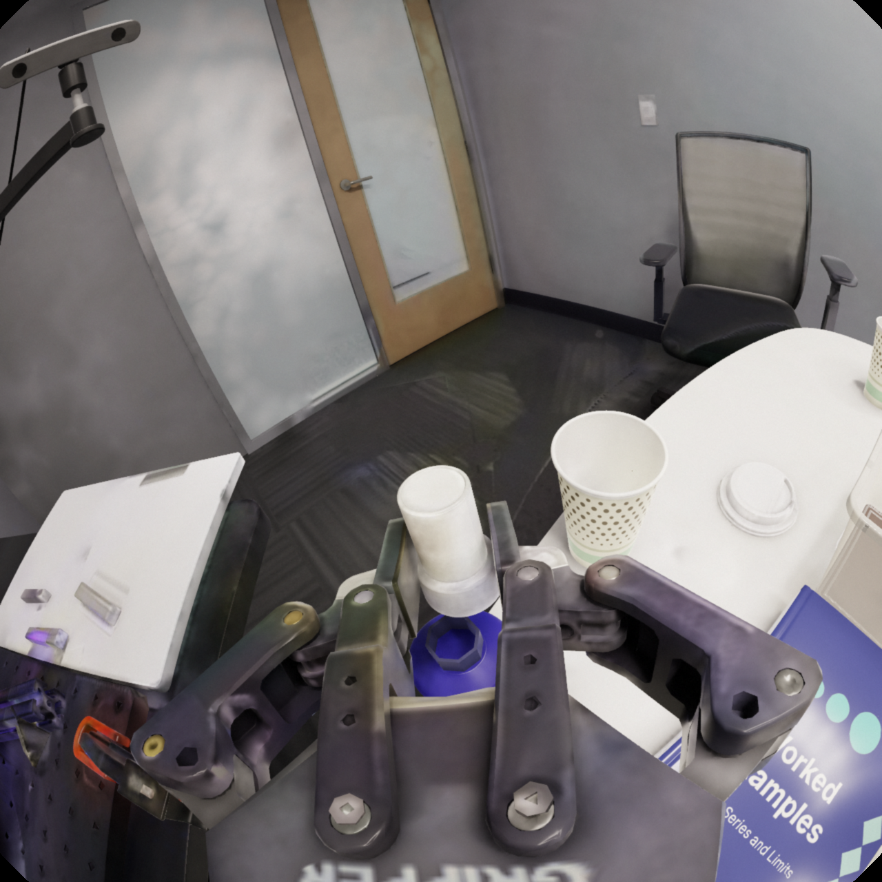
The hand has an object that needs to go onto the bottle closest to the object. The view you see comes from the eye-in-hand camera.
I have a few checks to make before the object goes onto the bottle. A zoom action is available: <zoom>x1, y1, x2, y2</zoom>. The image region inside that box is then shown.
<zoom>260, 420, 580, 740</zoom>
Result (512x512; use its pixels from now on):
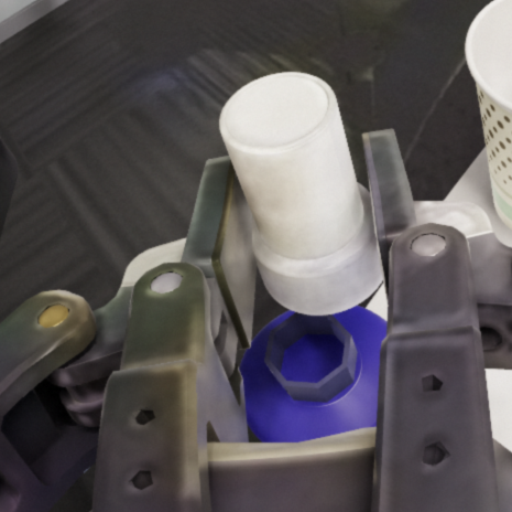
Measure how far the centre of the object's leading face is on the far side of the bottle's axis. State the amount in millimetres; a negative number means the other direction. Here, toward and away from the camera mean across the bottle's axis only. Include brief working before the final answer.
Leading end at x=325, y=261, bottle at x=307, y=348
Gap along the axis ≈ 30.8 mm
Pushed straight on, it lands at x=345, y=320
Its miss has a component of 11.7 px further from the camera
Scale that way ≈ 3.37 px/mm
Offset = 11.7 / 3.37 = 3.5 mm
So: 3.5
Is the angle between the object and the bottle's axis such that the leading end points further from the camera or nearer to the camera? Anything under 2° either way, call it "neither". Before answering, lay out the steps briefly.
If it were straight, the object would be seen about 32° from end-on
It's seen about 37° from end-on
Its back end leans 37 - 32 = 5° further from the camera, so its leading end points nearer to the camera
So: nearer
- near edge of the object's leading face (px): x=348, y=310
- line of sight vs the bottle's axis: 26°
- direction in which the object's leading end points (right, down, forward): [0.22, 0.81, 0.55]
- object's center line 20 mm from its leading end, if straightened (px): x=307, y=212
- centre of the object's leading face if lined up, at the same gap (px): x=279, y=294
